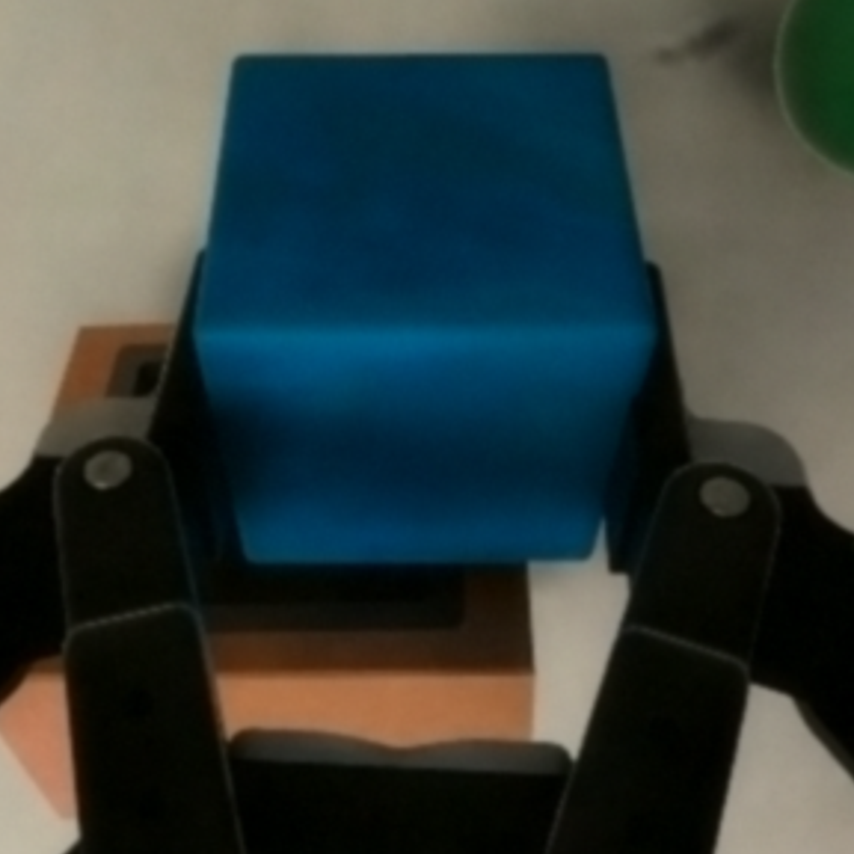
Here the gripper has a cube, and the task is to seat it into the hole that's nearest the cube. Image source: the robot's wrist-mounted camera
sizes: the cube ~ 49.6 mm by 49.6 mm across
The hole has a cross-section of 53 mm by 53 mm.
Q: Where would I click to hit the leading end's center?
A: (416, 426)
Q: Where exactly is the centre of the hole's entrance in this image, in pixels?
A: (269, 468)
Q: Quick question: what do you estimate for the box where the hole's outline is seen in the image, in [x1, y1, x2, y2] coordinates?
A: [75, 351, 432, 607]
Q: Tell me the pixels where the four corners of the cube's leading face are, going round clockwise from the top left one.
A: (268, 309), (561, 308), (592, 565), (245, 566)
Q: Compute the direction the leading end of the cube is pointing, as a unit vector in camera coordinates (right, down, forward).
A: [0.01, 0.57, 0.82]
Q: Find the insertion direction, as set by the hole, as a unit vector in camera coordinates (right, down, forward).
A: [0.07, 0.66, 0.74]
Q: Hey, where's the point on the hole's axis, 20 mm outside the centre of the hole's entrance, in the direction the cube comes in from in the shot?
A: (248, 381)
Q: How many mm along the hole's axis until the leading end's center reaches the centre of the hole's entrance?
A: 9 mm
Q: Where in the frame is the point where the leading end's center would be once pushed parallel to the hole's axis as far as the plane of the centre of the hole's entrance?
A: (419, 464)
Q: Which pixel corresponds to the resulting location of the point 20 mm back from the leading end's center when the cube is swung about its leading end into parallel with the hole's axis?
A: (408, 330)
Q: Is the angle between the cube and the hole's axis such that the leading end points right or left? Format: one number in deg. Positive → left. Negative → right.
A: 2.8
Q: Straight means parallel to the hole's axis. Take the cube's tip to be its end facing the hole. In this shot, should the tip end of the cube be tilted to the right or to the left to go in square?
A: It should be tilted to the right.
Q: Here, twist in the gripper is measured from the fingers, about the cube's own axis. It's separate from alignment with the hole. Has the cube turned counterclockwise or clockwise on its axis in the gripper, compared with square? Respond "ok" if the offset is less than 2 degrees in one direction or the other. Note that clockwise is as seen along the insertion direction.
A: Counterclockwise
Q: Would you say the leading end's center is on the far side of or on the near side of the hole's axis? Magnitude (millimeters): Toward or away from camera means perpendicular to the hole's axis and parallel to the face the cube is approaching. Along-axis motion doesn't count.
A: 4 mm to the near side
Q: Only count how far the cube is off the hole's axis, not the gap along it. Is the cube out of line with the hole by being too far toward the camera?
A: Yes
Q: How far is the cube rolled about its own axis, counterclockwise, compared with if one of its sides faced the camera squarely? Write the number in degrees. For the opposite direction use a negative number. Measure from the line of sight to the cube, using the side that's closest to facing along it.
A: 1.7
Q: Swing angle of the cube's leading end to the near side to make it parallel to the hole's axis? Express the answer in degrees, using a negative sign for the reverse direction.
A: 7.2
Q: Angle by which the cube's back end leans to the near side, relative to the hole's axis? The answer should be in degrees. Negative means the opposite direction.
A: 7.2
